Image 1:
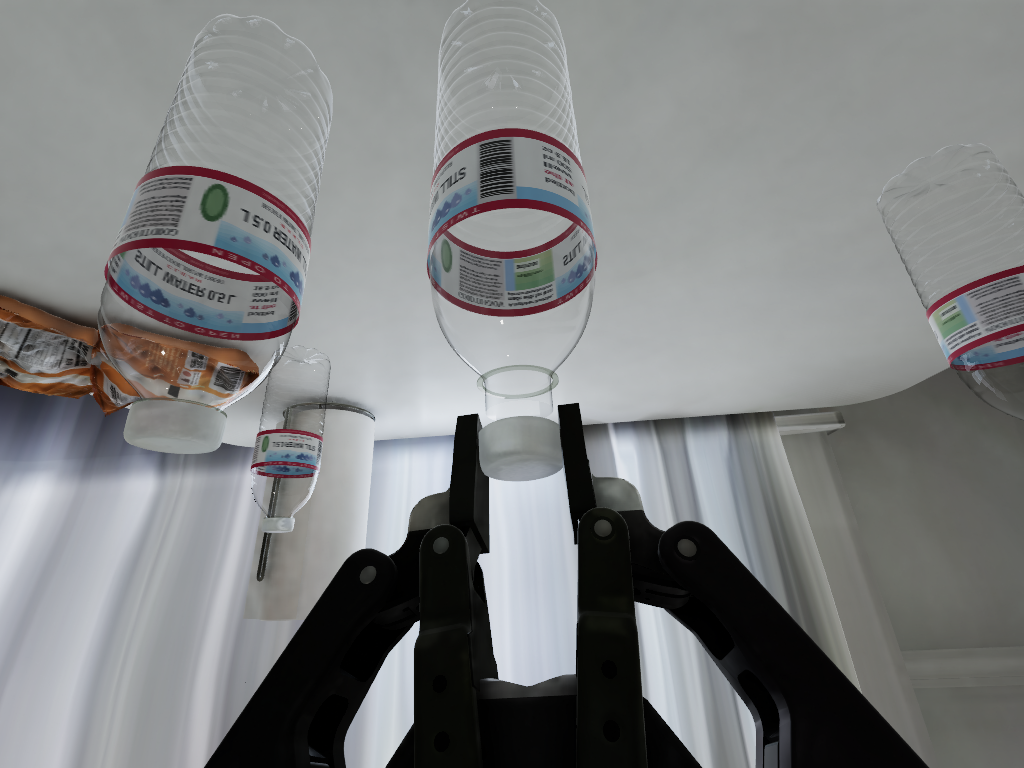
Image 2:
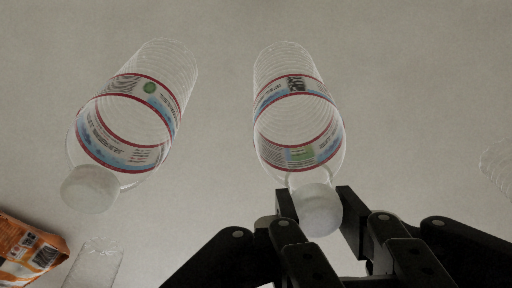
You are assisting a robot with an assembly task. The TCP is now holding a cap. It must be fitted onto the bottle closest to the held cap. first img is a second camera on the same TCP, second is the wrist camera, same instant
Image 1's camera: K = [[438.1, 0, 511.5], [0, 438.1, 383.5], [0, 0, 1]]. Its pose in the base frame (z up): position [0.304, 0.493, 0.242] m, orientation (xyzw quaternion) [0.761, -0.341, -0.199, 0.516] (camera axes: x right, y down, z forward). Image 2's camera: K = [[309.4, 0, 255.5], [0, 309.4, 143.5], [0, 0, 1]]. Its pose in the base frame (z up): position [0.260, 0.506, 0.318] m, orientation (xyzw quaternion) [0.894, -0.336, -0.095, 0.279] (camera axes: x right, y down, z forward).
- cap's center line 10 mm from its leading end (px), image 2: (316, 216)
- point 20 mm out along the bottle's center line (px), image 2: (318, 220)
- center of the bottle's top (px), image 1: (519, 412)
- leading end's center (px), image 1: (520, 434)
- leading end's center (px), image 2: (312, 204)
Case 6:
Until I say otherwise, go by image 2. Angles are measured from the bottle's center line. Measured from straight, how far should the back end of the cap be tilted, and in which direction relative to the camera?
8°, away from the camera
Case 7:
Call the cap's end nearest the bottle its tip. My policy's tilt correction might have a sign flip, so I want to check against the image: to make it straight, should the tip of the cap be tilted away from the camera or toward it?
The tip should be tilted toward the camera.
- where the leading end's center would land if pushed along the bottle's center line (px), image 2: (310, 195)
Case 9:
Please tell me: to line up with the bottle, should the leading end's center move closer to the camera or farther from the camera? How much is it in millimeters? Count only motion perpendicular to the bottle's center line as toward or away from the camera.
closer, 2.0 mm
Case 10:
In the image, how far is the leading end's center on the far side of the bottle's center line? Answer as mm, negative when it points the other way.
2.0
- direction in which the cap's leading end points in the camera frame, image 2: [-0.04, -0.44, 0.90]
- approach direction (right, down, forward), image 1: [-0.05, -0.92, 0.39]
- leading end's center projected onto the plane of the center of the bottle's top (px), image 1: (519, 414)
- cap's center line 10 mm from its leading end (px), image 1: (522, 463)
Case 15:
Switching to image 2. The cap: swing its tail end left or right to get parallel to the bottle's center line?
left
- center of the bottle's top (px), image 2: (311, 192)
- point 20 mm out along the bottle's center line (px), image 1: (523, 472)
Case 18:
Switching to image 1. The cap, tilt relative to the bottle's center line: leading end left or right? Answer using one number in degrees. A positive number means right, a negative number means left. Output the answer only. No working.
-1
